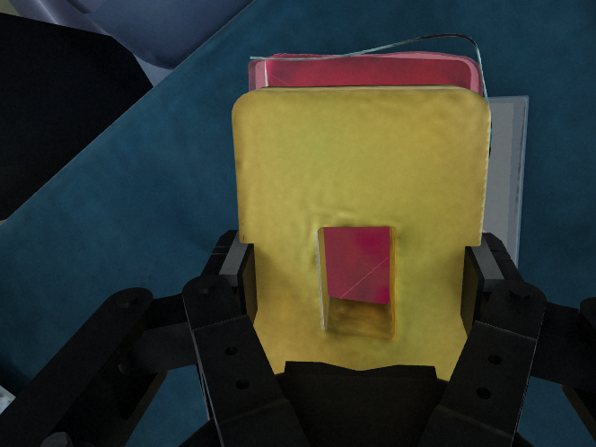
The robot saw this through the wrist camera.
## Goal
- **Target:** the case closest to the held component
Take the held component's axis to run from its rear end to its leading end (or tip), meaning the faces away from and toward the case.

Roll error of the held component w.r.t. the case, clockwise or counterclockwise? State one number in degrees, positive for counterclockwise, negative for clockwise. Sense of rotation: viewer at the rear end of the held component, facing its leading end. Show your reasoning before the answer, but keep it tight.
Across its leading end, its midline runs from (255, 248) to (460, 251)
Matched to the case, that would run from (255, 248) to (460, 250)
So it's rolled about 0°
Final answer: 0
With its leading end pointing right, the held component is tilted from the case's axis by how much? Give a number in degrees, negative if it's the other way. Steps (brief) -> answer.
Leading end at (356, 249)
20 mm back along its center line: (357, 275)
If it were straight, that would be at (350, 269)
The difference has a component of 7.5 px right
At about 3.23 px/mm, that's 7.5 / 3.23 = 2.3 mm
Its rear end leans asin(2.3 / 20) = 7° that way, so its leading end points left
Final answer: -7
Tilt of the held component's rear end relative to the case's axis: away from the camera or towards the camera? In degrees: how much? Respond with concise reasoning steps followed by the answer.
Leading end at (356, 249)
20 mm back along its center line: (357, 275)
If it were straight, that would be at (350, 269)
The difference has a component of 3.6 px away from the camera
At about 3.01 px/mm, that's 3.6 / 3.01 = 1.2 mm
Its rear end leans asin(1.2 / 20) = 3° that way, so its leading end points towards the camera
Final answer: away, 3°
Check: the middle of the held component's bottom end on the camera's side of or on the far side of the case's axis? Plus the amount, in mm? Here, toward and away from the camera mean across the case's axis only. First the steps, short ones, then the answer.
Leading end at (356, 249), case at (359, 227)
Gap along the axis ≈ 10.6 mm
Pushed straight on, it lands at (359, 240)
Its miss has a component of 13.4 px away from the camera
Scale that way ≈ 2.56 px/mm
Offset = 13.4 / 2.56 = 5.2 mm
Final answer: far side, 5.2 mm
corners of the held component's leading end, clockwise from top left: (247, 86), (473, 83), (450, 390), (263, 382)
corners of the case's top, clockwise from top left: (245, 54), (486, 47), (468, 391), (257, 371)
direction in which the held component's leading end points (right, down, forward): [0.08, -0.27, 0.96]
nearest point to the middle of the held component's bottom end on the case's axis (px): (357, 235)
